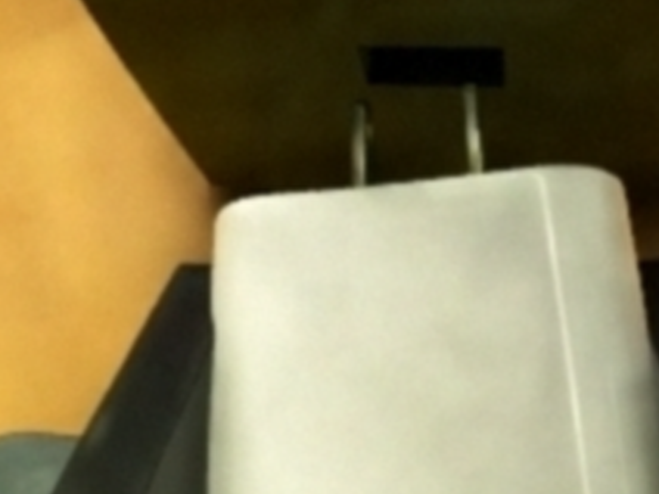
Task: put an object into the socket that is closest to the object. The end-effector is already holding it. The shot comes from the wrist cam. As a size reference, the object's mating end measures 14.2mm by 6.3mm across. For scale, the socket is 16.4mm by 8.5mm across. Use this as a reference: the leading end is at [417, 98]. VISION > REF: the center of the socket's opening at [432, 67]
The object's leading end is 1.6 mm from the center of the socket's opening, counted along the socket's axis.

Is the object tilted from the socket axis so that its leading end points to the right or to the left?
left
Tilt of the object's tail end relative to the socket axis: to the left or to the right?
right
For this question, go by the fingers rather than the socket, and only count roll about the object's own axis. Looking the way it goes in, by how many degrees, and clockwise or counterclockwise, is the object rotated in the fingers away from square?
It's rotated 8° counterclockwise away from square.
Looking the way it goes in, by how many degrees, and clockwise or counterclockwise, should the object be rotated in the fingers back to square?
It should be rotated 8° clockwise back to square.
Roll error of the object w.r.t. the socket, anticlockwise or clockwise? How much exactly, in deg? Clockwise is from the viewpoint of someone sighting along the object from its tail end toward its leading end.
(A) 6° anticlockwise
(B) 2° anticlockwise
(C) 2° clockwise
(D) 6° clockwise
A
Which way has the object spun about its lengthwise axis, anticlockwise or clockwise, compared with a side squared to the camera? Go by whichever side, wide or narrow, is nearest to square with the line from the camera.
anticlockwise
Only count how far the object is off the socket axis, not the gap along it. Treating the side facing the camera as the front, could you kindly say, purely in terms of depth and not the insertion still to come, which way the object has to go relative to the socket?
Toward the front
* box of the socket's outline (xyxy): [356, 44, 505, 87]
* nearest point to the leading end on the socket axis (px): [432, 79]
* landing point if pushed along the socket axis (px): [418, 86]
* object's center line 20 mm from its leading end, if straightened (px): [403, 260]
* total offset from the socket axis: 4.8 mm
